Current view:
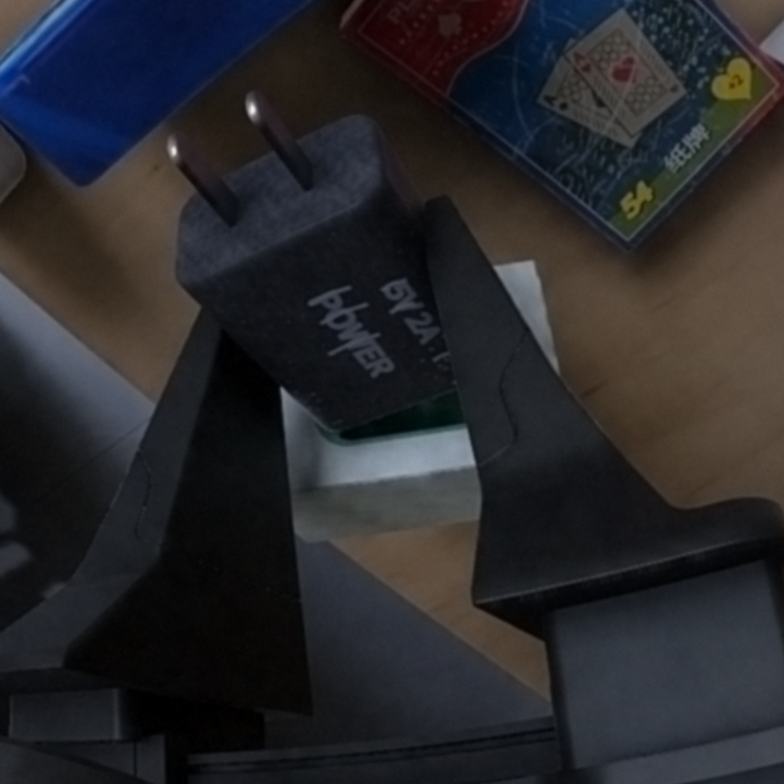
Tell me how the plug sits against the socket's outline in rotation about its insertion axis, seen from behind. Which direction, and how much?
Counterclockwise, 4 degrees

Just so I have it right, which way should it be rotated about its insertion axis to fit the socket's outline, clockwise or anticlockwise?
Clockwise

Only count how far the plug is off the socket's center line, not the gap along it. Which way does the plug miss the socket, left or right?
left

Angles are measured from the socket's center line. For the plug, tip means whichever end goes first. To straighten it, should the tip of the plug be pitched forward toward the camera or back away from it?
The tip should be pitched back away from the camera.

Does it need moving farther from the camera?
Yes.

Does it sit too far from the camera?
No.

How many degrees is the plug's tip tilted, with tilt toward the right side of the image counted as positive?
14°

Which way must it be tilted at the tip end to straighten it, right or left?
left

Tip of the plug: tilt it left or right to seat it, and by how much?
Left by 14°

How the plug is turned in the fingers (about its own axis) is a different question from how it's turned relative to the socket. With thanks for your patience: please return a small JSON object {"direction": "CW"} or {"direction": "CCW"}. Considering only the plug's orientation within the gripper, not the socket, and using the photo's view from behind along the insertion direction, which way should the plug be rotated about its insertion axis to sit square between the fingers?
{"direction": "CW"}

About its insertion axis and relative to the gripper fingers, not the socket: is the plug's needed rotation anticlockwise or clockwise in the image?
clockwise
